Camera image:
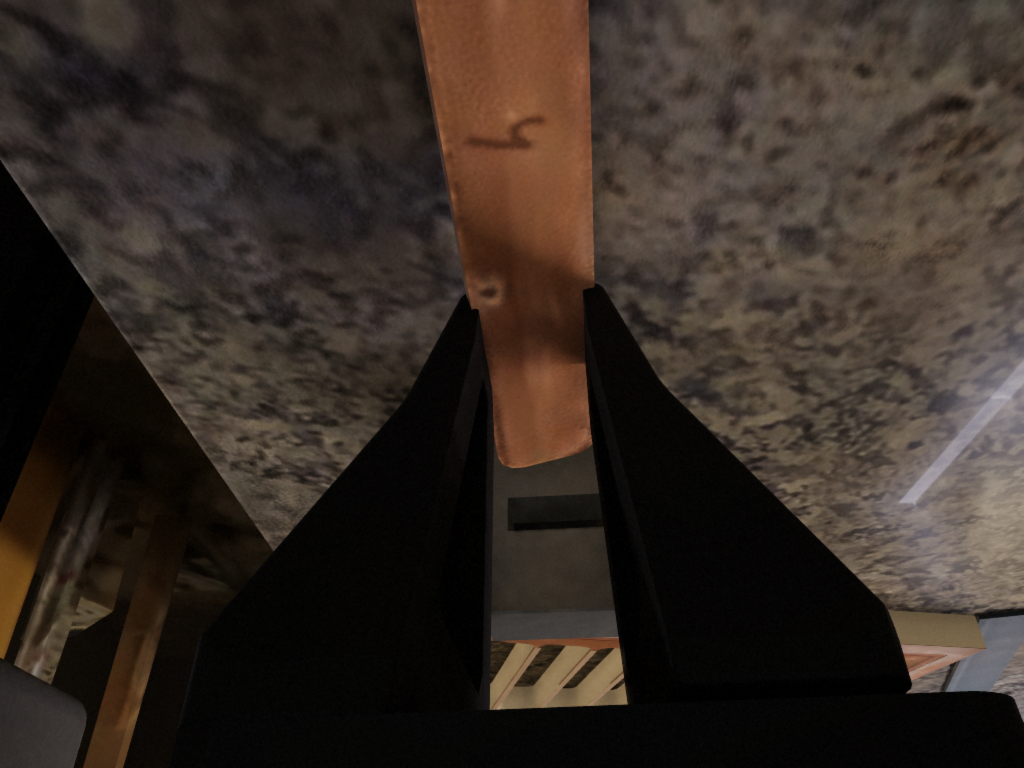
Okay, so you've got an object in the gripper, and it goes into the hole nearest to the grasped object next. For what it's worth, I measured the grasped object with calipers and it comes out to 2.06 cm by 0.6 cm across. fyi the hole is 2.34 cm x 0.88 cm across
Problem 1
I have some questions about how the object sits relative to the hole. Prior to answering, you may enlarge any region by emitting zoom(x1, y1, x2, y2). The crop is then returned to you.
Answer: zoom(260, 130, 760, 630)
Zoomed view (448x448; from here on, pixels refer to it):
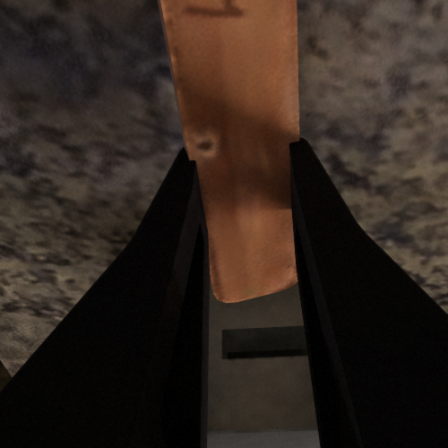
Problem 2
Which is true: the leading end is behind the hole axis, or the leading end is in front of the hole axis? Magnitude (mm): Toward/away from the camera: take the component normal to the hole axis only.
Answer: 0 mm
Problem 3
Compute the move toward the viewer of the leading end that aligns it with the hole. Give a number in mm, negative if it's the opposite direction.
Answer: 0
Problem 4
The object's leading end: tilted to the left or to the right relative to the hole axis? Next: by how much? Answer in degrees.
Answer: left, 1°
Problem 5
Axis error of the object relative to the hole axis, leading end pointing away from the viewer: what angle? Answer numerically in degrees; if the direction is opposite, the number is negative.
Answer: -7
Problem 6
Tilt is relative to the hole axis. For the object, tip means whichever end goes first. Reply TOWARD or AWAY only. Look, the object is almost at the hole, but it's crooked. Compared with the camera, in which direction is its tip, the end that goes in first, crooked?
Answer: TOWARD
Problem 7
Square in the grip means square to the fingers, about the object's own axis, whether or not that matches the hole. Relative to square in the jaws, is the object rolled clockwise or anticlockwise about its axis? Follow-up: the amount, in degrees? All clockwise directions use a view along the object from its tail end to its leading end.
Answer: anticlockwise, 13°
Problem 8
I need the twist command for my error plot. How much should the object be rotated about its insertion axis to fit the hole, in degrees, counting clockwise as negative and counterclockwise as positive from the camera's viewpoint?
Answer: -14°
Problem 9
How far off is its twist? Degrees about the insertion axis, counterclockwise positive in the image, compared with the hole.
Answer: +14
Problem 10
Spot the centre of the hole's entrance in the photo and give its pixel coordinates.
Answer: [265, 342]
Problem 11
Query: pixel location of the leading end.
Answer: [256, 286]
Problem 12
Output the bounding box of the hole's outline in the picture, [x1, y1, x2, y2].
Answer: [221, 325, 309, 359]
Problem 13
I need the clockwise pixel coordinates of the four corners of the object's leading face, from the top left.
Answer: [217, 285], [288, 268], [295, 287], [223, 305]
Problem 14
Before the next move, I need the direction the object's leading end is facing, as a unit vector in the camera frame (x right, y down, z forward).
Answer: [0.10, 0.67, 0.73]
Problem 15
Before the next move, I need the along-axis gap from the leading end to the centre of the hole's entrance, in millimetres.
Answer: 31 mm
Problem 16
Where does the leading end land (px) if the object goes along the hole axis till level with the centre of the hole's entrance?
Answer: [263, 343]
